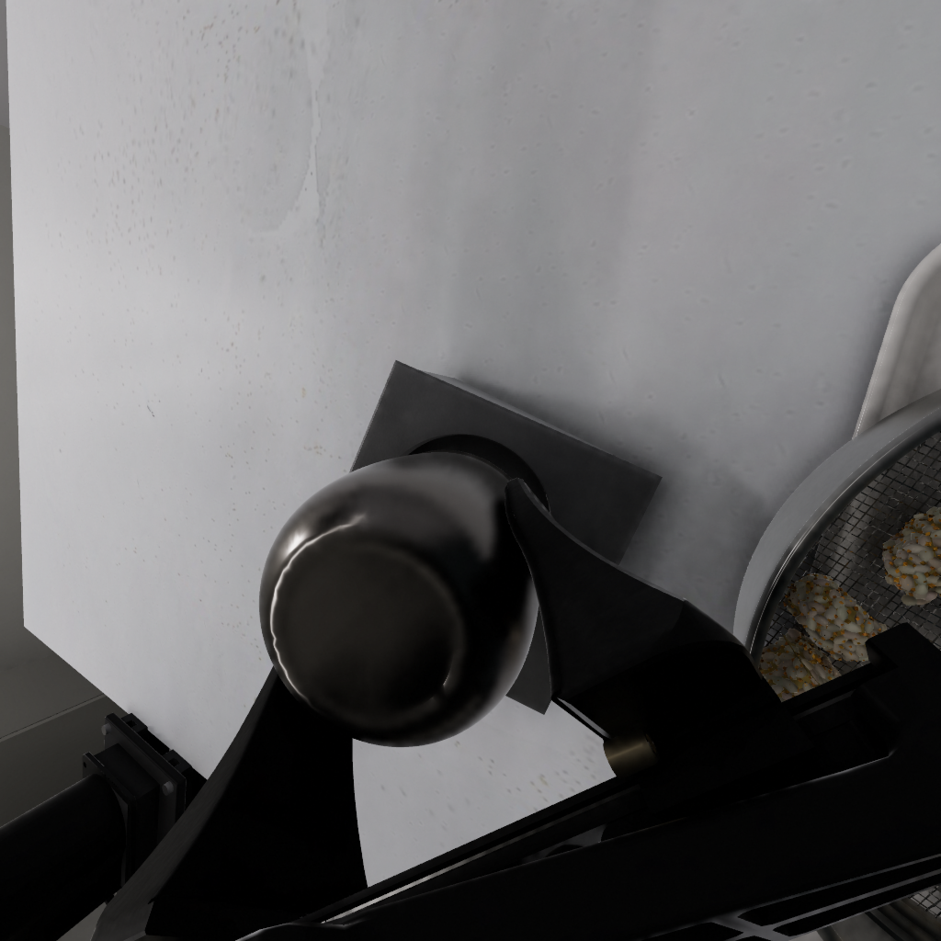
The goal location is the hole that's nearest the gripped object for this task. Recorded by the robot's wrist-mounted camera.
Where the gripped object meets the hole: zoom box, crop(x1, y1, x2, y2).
crop(280, 360, 600, 680)
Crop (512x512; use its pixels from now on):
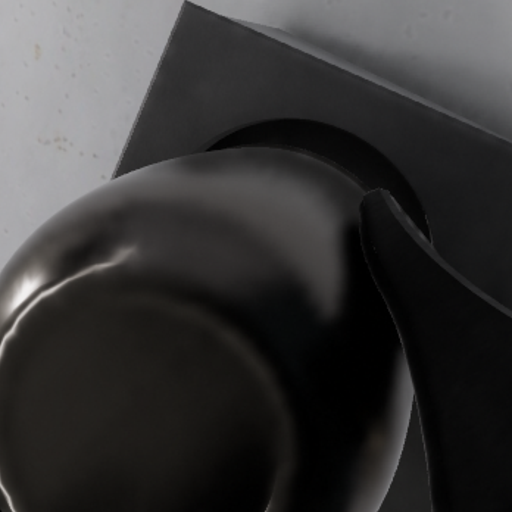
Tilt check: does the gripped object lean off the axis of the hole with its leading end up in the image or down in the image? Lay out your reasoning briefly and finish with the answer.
Leading end at (268,286)
50 mm back along its center line: (198,374)
If it were straight, that would be at (218,350)
The difference has a component of 25.3 px down in the image
At about 5.69 px/mm, that's 25.3 / 5.69 = 4.4 mm
Its rear end leans asin(4.4 / 50) = 5° that way, so its leading end points up in the image
So: Up
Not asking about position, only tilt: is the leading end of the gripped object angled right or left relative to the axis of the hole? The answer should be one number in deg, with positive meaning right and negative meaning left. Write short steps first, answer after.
Leading end at (268,286)
50 mm back along its center line: (198,374)
If it were straight, that would be at (218,350)
The difference has a component of 21.2 px left
At about 5.67 px/mm, that's 21.2 / 5.67 = 3.7 mm
Its rear end leans asin(3.7 / 50) = 4° that way, so its leading end points right
So: 4
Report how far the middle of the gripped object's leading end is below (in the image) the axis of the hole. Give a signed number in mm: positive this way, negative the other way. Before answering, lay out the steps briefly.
Leading end at (268,286), hole at (285,265)
Gap along the axis ≈ 6.1 mm
Pushed straight in, it lands at (272,281)
Its miss has a component of 15.8 px down in the image
Scale that way ≈ 3.94 px/mm
Offset = 15.8 / 3.94 = 4.0 mm
So: 4.0
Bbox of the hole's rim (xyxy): [144, 119, 434, 408]
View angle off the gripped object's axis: 23 degrees
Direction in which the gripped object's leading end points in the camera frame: [0.19, -0.15, 0.97]
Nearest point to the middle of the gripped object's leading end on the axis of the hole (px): (282,270)
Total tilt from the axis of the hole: 7 degrees
